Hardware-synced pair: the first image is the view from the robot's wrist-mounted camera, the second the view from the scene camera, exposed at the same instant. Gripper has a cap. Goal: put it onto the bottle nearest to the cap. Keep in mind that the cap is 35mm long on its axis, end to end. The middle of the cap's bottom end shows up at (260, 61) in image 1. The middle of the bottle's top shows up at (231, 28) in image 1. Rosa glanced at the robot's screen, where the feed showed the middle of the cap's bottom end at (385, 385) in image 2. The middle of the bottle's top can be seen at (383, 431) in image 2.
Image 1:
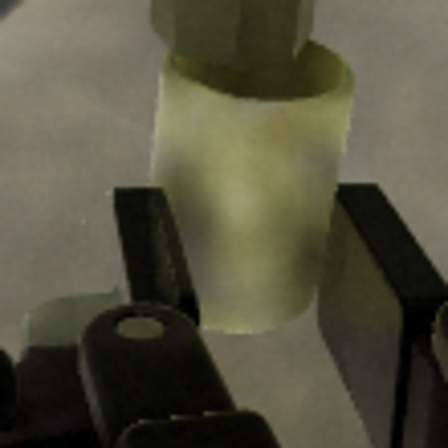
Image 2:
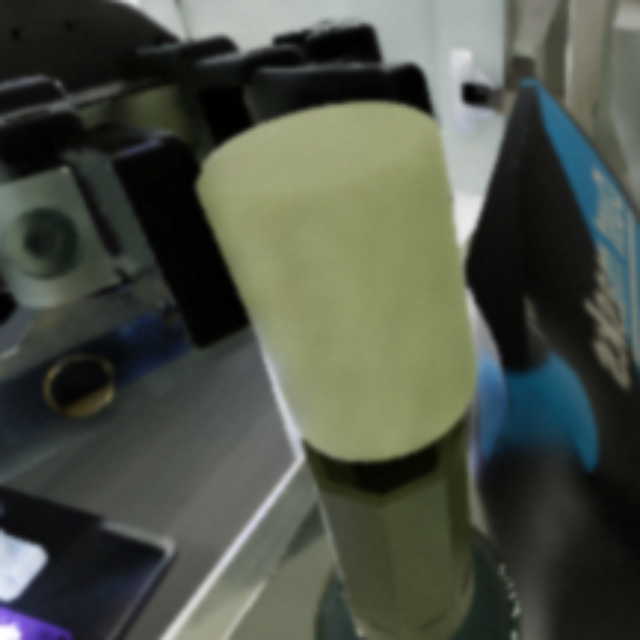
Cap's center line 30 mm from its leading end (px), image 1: (237, 258)
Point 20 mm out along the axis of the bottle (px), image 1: (220, 158)
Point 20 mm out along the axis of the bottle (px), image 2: (361, 310)
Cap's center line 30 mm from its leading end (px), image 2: (332, 178)
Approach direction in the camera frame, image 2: [0.05, 0.83, 0.55]
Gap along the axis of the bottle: 3.0 mm
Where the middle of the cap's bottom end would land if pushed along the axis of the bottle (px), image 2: (388, 401)
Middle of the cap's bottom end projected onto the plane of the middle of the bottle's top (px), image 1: (262, 40)

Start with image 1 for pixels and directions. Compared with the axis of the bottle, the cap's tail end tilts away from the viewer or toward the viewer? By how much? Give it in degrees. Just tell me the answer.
Toward, 5°

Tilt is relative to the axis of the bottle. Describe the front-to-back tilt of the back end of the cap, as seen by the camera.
Leaning toward the camera

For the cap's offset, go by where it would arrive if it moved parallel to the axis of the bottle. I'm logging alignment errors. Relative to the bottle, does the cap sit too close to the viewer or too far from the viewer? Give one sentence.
It sits too close to the viewer.

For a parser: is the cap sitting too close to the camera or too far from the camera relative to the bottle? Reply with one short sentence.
It is too close to the camera.

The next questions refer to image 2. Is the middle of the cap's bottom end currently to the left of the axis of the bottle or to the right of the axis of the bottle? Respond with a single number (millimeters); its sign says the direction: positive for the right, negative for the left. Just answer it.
1.3

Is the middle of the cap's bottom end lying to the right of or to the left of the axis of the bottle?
Right
